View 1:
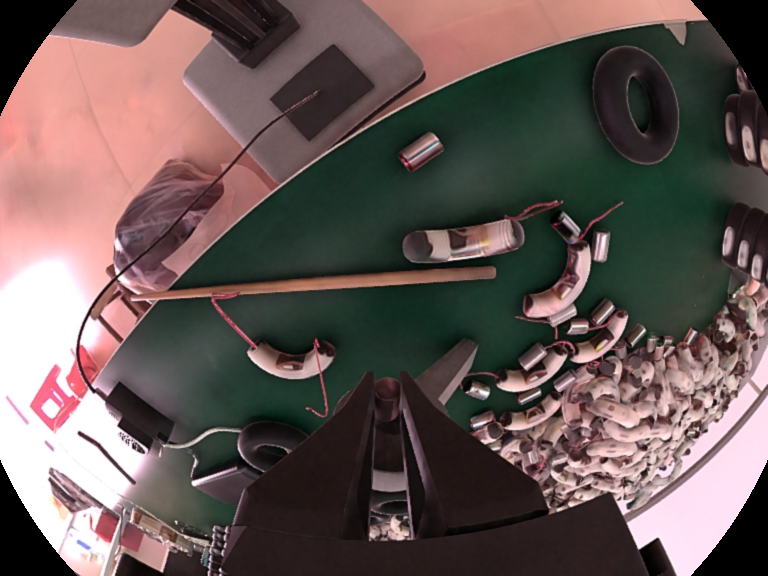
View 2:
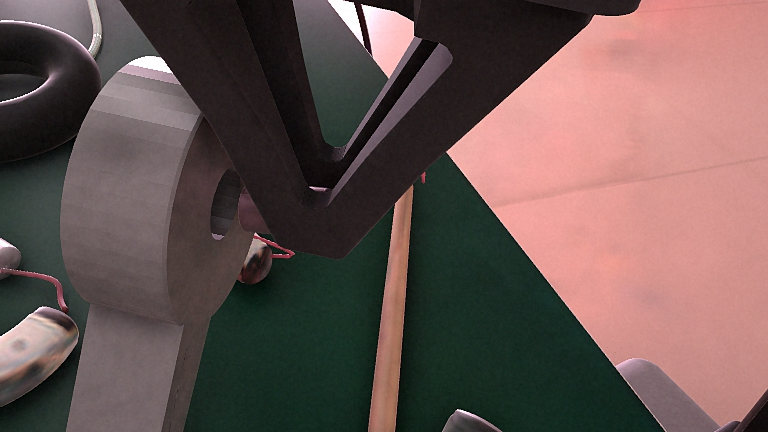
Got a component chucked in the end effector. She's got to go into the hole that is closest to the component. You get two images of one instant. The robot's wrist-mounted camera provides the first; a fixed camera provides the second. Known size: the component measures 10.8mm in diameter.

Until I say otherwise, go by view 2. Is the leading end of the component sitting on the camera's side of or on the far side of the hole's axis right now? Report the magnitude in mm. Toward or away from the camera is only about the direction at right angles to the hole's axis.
far side, 4.0 mm
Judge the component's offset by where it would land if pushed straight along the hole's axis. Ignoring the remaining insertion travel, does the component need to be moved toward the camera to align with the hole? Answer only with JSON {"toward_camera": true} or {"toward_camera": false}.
{"toward_camera": true}
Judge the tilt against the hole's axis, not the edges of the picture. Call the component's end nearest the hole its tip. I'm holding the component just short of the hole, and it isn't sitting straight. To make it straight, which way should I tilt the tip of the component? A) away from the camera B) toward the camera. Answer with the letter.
B
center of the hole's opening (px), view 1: [392, 420]
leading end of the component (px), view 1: [385, 411]
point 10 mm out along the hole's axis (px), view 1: [395, 406]
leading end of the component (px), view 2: [247, 206]
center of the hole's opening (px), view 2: [226, 203]
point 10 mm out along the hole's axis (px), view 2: [272, 213]
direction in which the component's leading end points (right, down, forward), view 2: [-0.98, -0.09, 0.17]
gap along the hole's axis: 3.3 mm
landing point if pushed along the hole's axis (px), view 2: [232, 203]
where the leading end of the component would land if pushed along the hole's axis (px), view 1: [385, 415]
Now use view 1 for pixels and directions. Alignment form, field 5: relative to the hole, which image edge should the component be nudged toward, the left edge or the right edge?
Right edge
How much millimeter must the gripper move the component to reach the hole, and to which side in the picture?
3.5 mm to the right
